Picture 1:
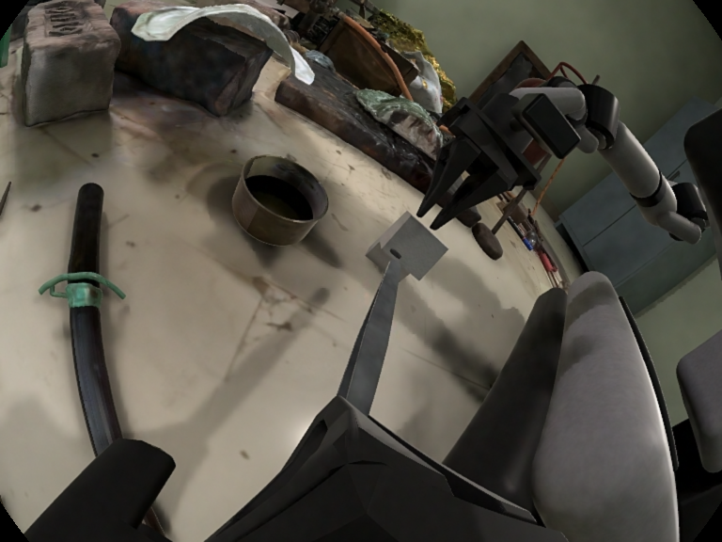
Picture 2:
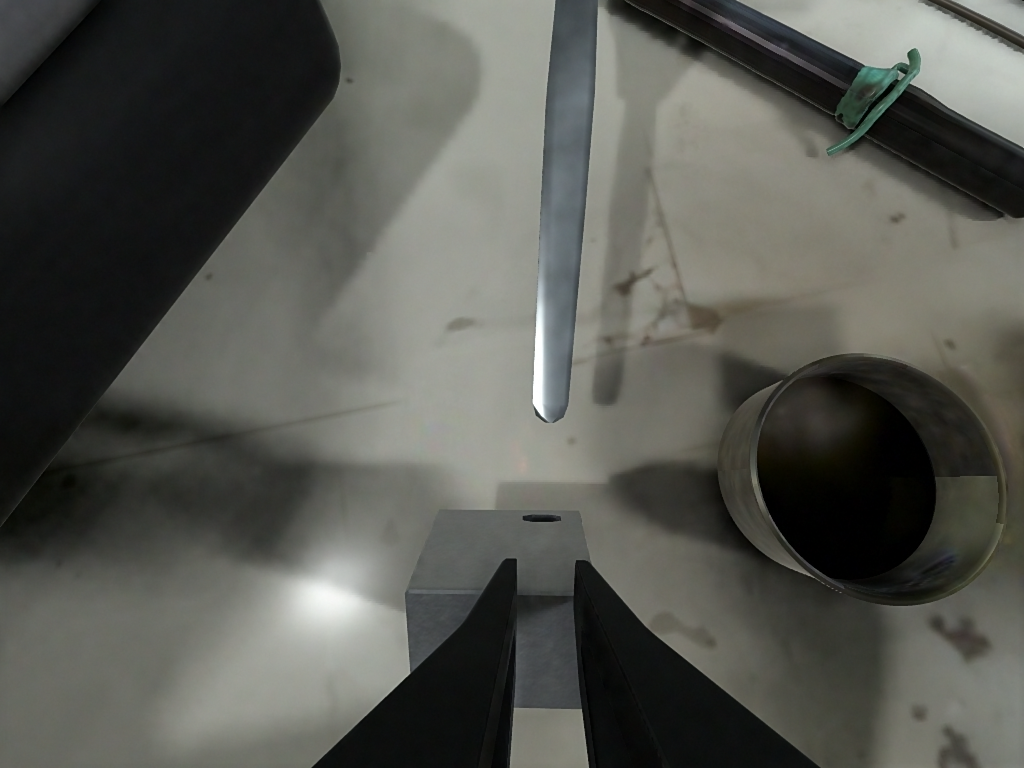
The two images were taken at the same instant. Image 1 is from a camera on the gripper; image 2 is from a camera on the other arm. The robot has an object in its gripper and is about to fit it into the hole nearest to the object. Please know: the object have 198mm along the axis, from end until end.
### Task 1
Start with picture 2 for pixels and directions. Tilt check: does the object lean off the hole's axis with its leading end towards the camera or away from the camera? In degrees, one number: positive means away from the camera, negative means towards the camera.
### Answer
-13
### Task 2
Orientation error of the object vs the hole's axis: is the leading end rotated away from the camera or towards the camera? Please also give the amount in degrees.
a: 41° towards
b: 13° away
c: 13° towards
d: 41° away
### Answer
c
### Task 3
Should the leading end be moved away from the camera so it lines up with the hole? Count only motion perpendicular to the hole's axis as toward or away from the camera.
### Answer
No
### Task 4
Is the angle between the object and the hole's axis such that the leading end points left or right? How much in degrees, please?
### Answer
3° left
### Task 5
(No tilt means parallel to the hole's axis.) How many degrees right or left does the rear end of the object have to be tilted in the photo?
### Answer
3° left.
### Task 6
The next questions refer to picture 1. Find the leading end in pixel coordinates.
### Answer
(395, 262)
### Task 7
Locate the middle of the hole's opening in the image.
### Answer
(395, 253)
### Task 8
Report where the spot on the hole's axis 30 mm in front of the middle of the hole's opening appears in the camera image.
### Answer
(398, 262)
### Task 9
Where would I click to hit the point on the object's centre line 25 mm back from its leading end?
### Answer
(392, 276)
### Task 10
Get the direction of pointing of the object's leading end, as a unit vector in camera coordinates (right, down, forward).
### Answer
[0.22, -0.41, 0.88]
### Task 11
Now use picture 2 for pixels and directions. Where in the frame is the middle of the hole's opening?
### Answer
(541, 518)
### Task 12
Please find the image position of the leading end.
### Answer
(549, 422)
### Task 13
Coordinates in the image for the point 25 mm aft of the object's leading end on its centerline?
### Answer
(554, 343)
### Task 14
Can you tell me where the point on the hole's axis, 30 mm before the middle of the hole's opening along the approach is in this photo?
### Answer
(542, 431)
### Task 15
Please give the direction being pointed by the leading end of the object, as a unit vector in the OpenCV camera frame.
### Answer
[-0.06, 1.00, 0.00]
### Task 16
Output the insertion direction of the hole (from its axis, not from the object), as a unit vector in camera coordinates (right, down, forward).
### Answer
[0.01, 0.98, 0.22]
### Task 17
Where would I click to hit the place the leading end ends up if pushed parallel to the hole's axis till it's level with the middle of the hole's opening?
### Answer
(548, 516)
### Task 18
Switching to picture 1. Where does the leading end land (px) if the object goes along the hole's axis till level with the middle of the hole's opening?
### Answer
(392, 253)
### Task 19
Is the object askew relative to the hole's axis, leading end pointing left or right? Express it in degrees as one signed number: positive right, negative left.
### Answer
11
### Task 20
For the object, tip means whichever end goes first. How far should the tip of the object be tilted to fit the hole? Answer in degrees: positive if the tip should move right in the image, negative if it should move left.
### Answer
-11°
